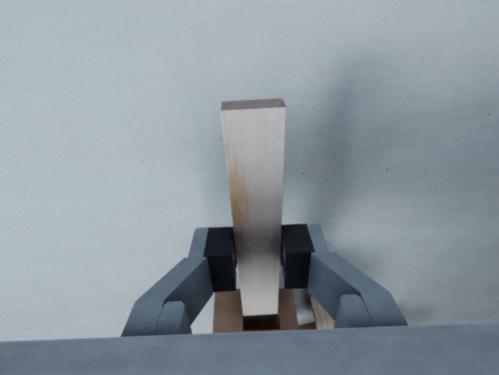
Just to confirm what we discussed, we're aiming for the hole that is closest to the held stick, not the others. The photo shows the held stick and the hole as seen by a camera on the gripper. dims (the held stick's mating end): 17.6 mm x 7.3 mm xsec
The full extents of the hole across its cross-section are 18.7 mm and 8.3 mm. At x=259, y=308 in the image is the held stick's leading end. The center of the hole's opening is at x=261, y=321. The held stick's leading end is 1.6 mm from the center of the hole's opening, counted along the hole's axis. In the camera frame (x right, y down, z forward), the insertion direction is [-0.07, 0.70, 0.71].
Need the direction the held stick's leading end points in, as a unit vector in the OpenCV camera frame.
[0.04, 0.80, 0.60]
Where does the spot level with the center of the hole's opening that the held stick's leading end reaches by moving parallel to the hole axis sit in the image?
x=259, y=309
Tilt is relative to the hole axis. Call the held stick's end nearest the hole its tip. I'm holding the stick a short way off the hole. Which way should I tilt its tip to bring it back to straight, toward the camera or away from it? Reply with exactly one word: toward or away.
away
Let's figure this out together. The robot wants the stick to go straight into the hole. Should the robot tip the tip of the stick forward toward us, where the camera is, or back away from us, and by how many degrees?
Back away from us, 7 degrees.
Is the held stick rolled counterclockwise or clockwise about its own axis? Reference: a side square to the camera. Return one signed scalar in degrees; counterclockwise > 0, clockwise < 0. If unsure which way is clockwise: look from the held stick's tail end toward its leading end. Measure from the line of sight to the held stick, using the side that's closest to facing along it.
+2
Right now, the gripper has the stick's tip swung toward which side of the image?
Right
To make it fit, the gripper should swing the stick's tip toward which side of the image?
Left
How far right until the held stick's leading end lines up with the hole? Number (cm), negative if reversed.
+0.24
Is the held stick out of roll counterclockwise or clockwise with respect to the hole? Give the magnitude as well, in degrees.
0 degrees
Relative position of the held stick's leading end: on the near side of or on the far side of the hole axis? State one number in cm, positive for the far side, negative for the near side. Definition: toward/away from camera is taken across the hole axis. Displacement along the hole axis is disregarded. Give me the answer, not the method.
+0.52
